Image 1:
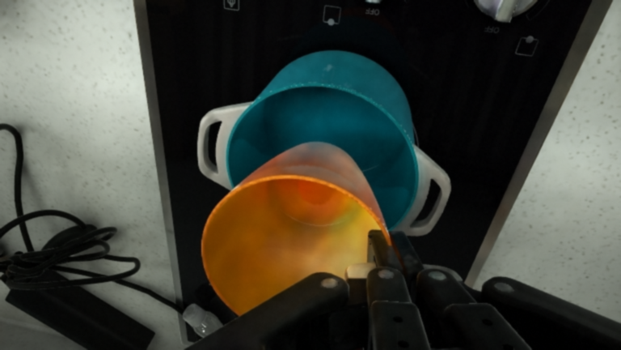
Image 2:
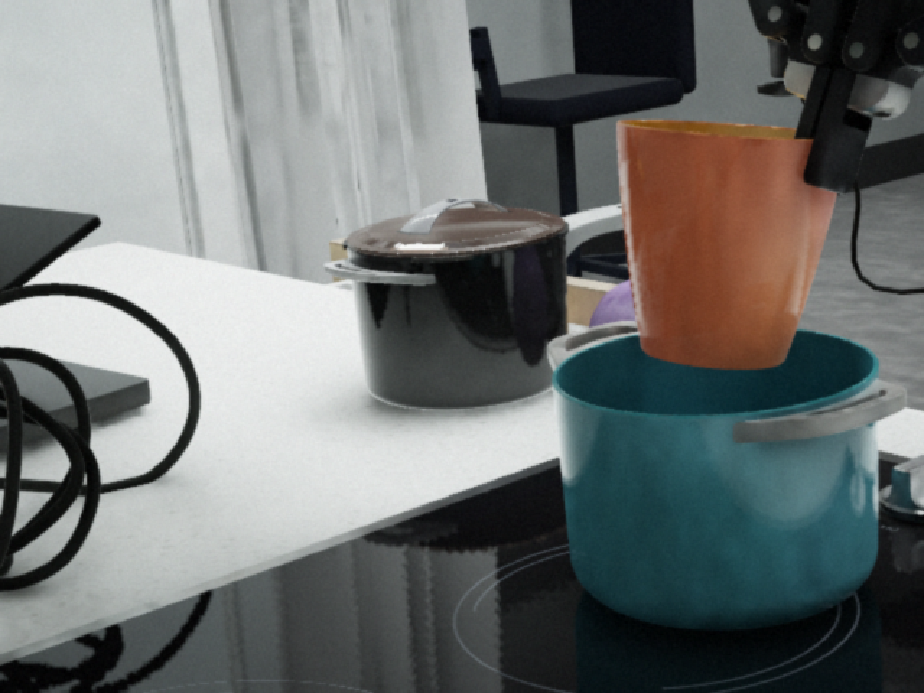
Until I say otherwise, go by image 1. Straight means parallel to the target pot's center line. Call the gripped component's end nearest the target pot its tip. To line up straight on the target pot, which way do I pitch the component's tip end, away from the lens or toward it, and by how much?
Toward the lens, 9°

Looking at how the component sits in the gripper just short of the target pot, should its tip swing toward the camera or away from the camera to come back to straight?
Its tip should swing 9° toward the camera.
